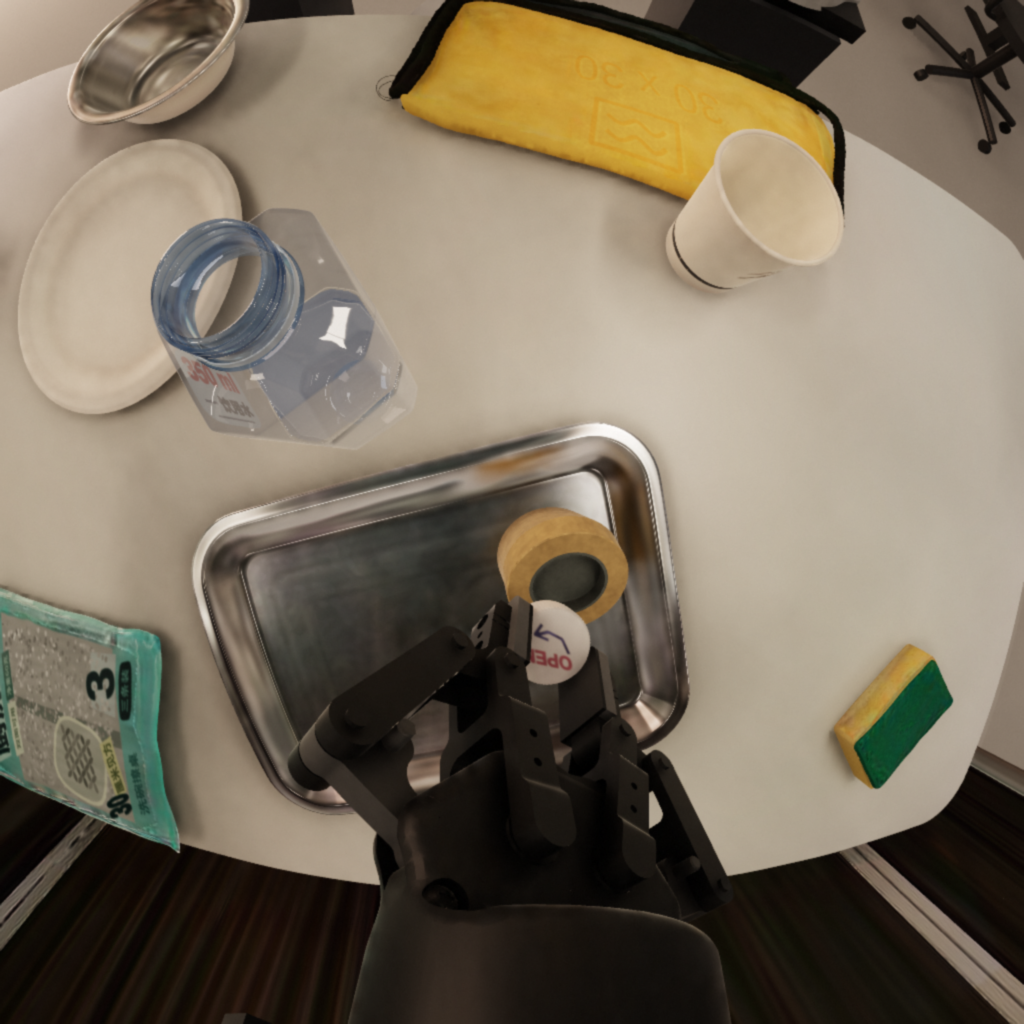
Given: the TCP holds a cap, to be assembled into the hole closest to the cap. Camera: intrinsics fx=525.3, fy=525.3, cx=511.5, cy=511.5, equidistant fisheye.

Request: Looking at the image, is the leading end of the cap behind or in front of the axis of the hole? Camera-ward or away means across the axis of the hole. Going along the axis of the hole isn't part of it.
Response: in front
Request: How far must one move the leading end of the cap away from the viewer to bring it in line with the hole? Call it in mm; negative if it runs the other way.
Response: 7.4
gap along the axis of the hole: 34.3 mm
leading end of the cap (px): (543, 639)
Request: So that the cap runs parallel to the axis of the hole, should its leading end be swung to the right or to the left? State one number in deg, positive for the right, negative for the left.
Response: 12
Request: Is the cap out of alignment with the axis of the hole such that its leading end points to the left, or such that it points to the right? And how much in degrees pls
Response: 12° left
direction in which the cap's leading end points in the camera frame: [-0.21, -0.05, 0.98]
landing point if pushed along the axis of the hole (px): (528, 585)
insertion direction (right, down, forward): [-0.15, -0.51, 0.85]
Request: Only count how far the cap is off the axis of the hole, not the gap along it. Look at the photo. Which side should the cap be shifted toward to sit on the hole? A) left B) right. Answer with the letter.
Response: B
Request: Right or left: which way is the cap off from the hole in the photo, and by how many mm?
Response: Left, 17.5 mm
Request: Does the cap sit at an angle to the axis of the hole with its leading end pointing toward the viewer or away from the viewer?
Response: away
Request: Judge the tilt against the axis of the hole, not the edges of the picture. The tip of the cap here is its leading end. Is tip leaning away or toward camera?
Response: away
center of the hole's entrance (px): (569, 585)
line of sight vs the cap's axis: 23°
